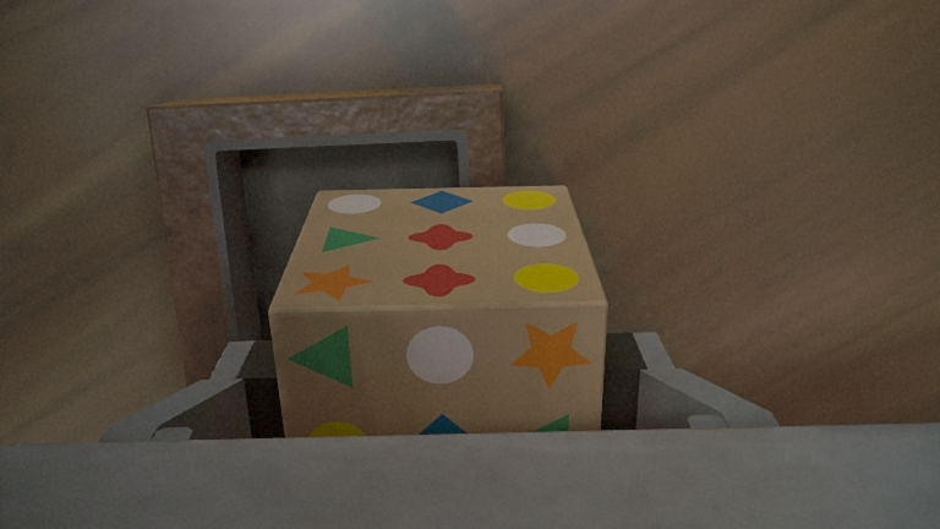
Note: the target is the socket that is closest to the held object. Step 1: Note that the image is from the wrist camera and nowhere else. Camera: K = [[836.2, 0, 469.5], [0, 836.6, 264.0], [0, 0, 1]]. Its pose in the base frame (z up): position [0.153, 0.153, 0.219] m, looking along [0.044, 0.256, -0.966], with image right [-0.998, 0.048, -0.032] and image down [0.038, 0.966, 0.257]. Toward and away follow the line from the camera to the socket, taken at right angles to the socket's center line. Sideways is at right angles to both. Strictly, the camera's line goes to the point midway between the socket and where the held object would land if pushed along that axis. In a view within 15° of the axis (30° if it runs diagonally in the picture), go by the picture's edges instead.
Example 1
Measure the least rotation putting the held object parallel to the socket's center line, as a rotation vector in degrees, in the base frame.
[11, 2, 0]
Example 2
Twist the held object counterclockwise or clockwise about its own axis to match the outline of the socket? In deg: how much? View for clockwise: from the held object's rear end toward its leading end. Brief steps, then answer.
Across its leading end, its midline runs from (328, 300) to (563, 294)
Matched to the socket, that would run from (328, 303) to (563, 291)
So it's rolled about 2° clockwise
=> counterclockwise, 2°
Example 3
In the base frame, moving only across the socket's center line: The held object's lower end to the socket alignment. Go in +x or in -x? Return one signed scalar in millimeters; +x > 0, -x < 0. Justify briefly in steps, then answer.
Move right ≈ -24.6 mm, along [-0.90, 0.45, 0.00]
Move away from the camera ≈ 4.5 mm, along [0.45, 0.90, 0.00]
x: -24.6 × -0.9 + 4.5 × 0.45 = 24.2 mm
=> +24.2
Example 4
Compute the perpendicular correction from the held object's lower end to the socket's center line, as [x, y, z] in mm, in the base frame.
[24.0, -6.9, 0.0]
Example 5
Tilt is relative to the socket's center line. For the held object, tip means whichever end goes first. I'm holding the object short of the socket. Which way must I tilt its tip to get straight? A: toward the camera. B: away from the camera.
B
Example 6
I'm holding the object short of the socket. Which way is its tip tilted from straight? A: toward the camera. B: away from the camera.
A
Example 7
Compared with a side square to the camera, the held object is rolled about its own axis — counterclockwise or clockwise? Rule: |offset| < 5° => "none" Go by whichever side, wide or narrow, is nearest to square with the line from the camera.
none
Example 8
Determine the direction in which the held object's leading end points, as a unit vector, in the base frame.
[0.04, -0.19, -0.98]
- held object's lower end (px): (445, 297)
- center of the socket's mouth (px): (345, 263)
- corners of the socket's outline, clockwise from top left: (214, 150), (457, 139), (469, 370), (243, 377)
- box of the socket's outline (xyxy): [214, 139, 469, 377]
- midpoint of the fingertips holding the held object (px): (445, 365)
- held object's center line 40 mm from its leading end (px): (444, 397)
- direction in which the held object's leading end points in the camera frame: [-0.02, -0.43, 0.90]
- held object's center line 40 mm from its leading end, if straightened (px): (432, 362)
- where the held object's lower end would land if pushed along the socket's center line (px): (447, 287)
